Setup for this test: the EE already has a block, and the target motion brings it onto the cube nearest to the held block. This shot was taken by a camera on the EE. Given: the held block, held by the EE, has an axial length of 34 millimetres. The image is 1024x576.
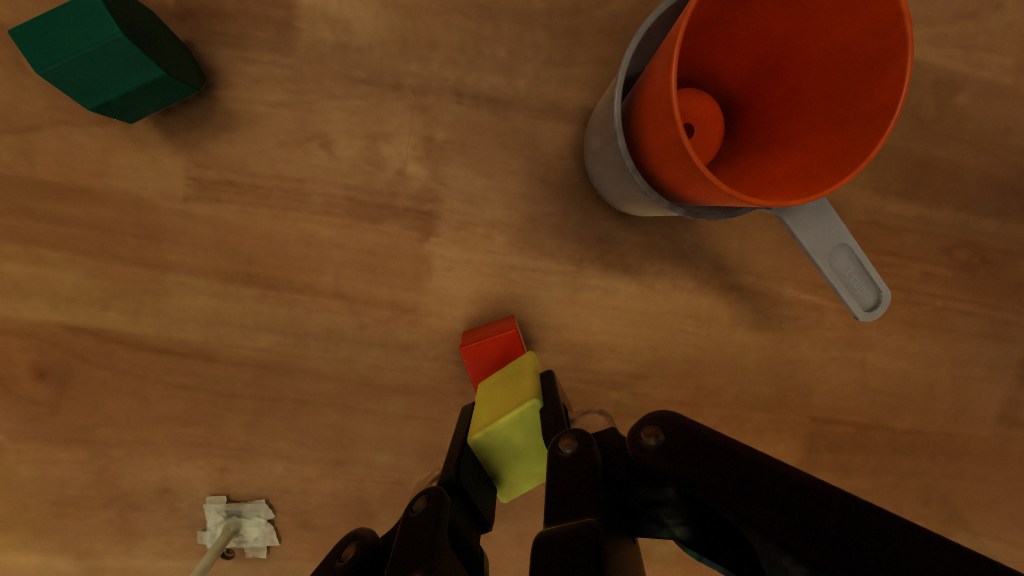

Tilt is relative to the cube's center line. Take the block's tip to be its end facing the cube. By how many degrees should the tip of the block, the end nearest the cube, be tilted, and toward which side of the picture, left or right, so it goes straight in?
6° to the left
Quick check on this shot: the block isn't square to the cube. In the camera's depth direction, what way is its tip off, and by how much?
Toward the camera, 4°
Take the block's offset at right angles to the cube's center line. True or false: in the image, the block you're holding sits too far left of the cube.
False
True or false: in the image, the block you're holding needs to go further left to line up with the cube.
True
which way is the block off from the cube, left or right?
right
